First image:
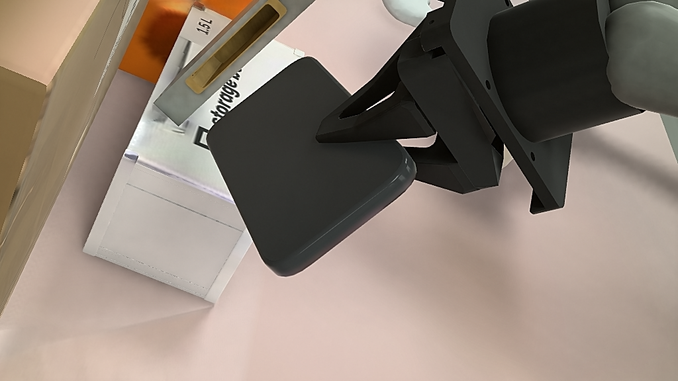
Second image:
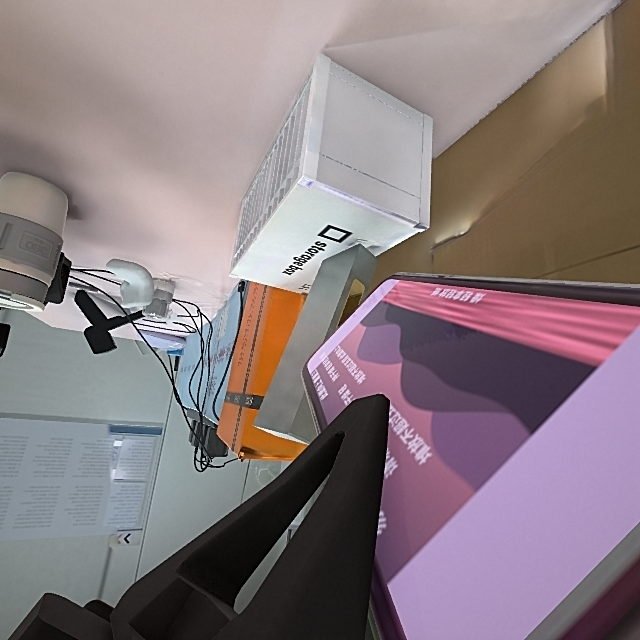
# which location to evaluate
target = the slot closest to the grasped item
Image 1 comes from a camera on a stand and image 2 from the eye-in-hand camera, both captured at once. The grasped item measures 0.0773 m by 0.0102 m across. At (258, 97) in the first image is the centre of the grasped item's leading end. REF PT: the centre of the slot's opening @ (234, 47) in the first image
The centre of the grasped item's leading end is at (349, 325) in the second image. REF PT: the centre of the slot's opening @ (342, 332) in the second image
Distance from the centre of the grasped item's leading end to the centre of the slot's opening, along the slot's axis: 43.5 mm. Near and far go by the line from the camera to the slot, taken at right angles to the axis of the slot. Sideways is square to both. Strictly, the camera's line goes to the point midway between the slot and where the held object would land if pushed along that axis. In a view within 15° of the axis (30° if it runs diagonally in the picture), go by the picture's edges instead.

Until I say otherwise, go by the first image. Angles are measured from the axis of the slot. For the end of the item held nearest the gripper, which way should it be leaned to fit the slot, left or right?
left
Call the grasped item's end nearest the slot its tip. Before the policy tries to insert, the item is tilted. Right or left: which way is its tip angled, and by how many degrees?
Left, 20 degrees
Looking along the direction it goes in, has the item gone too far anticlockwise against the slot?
No
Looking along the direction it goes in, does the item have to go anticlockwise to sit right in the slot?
Yes
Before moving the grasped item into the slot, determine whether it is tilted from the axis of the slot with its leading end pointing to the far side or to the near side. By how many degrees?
26° to the far side
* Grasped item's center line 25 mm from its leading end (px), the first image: (268, 111)
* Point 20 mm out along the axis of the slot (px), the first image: (222, 61)
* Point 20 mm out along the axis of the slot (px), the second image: (360, 329)
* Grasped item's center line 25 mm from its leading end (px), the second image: (361, 333)
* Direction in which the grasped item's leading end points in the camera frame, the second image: [-0.14, -0.16, 0.98]
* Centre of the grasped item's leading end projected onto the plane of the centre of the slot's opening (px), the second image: (307, 333)
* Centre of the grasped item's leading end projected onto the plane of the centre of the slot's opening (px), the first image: (280, 63)
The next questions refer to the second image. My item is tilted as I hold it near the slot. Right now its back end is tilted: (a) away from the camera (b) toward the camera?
b
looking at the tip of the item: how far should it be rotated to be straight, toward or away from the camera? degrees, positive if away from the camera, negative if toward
-30°
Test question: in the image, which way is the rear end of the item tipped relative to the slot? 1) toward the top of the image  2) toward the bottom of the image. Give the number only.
2
